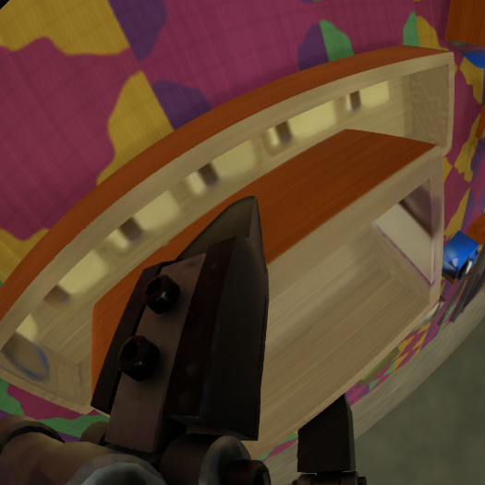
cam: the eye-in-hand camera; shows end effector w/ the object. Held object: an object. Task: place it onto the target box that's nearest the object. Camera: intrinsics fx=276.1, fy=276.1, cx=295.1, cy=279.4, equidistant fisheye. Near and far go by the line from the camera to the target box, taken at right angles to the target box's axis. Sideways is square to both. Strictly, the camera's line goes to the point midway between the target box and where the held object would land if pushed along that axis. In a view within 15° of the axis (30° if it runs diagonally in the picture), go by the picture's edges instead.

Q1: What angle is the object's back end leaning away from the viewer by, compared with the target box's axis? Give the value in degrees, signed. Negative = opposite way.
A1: -8
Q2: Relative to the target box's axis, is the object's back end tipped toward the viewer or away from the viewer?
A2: Toward
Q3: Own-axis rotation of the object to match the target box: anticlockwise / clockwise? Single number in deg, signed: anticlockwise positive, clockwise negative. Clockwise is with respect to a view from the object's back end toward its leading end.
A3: 0
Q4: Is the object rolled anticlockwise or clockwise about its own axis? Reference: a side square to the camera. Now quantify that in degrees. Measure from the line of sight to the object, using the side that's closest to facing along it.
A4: Clockwise, 9°
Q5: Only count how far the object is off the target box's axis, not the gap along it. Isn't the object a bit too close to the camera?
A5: No
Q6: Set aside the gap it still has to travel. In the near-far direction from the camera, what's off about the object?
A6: It's too far from the camera.
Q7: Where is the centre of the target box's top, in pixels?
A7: (262,209)
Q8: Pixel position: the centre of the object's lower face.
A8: (269,280)
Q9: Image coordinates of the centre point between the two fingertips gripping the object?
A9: (292,278)
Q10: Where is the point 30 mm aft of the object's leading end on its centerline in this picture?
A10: (314,326)
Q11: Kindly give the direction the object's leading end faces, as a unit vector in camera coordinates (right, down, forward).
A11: [-0.53, -0.48, 0.70]
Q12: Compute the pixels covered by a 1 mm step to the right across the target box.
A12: 2.4
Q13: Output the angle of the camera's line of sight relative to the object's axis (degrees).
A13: 42°
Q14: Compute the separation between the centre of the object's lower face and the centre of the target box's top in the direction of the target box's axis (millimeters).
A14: 22.7 mm
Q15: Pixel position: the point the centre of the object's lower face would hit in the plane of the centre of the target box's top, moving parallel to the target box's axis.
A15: (244,250)
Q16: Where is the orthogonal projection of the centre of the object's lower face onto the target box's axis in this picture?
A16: (292,234)
